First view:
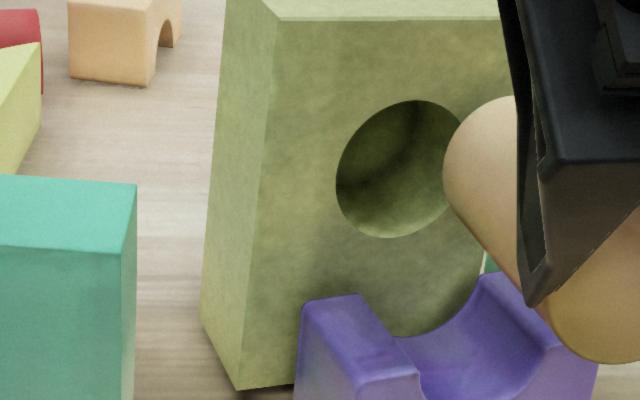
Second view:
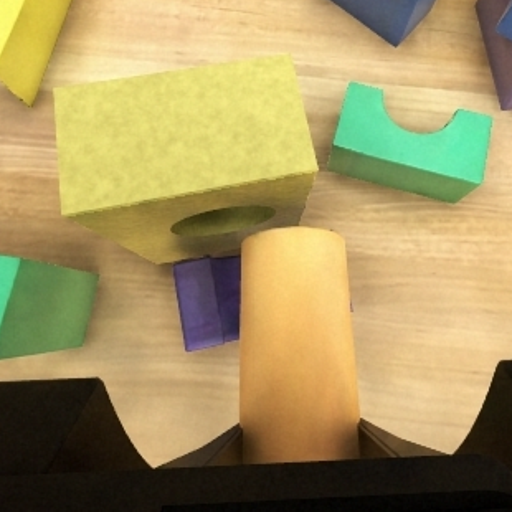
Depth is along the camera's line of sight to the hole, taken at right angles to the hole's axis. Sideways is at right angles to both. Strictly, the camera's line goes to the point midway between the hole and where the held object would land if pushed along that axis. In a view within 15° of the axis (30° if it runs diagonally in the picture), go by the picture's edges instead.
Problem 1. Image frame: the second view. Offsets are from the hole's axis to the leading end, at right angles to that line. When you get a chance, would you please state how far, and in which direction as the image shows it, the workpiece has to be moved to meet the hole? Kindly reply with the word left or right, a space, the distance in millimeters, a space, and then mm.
left 24.2 mm

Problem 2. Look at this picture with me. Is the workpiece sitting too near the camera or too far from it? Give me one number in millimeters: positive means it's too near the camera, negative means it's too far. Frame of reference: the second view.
+7.0 mm

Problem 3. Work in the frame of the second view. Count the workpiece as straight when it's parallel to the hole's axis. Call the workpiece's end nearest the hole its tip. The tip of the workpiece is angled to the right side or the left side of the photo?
It is angled to the right side.

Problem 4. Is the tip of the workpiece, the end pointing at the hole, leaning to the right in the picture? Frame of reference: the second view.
Yes

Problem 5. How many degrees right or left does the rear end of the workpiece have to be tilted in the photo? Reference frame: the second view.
11° right.

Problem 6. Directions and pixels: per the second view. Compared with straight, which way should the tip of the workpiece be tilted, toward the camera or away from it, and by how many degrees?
Toward the camera, 7°
